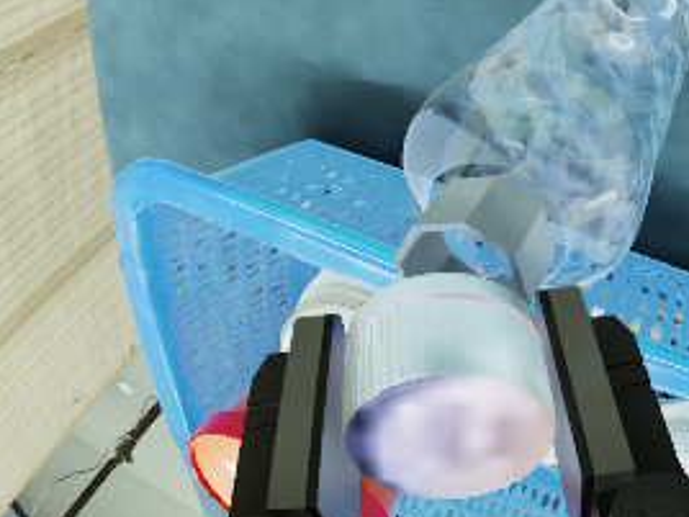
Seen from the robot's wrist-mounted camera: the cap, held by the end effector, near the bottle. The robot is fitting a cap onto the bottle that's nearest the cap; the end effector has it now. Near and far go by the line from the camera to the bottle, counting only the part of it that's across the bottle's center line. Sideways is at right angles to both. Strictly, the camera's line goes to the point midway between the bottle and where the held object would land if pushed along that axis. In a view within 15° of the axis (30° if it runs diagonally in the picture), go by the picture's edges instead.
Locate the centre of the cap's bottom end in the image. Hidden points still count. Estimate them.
(443, 347)
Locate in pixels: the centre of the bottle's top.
(459, 282)
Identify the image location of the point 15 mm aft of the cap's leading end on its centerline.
(448, 419)
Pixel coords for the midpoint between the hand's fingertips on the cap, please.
(444, 368)
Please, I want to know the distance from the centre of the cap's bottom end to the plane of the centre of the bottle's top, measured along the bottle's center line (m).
0.0160
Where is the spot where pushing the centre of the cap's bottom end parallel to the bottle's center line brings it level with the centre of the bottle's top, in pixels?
(477, 289)
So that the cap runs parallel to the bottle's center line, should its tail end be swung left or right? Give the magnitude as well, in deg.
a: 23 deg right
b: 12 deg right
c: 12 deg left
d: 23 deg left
d
